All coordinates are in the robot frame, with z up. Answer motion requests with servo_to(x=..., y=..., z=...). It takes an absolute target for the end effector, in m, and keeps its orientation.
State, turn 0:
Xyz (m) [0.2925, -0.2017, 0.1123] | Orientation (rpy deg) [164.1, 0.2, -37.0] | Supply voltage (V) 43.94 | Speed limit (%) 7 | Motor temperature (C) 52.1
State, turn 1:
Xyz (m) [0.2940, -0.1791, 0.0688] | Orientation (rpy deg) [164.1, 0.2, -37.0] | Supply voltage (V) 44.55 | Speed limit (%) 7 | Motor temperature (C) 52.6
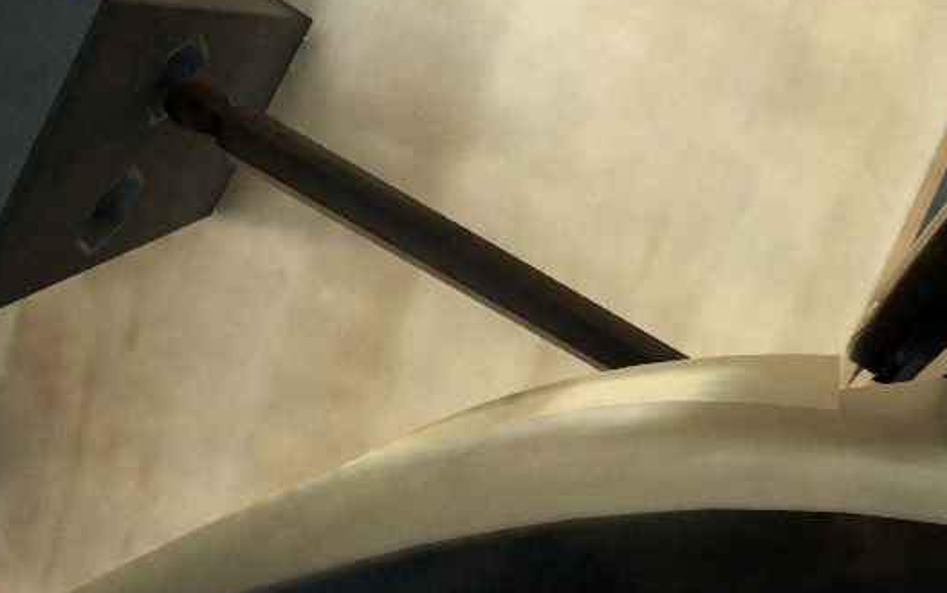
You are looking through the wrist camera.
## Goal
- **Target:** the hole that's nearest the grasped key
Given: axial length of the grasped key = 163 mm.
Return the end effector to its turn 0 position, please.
servo_to(x=0.2925, y=-0.2017, z=0.1123)

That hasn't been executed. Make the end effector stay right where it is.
servo_to(x=0.2940, y=-0.1791, z=0.0688)
